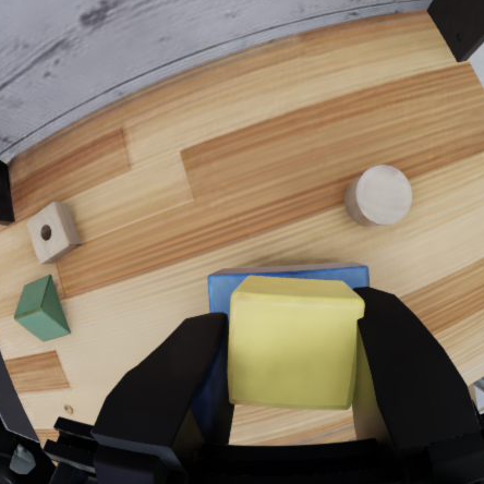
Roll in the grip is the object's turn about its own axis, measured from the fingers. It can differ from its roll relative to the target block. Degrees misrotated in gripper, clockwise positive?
+7°
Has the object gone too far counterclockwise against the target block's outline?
No
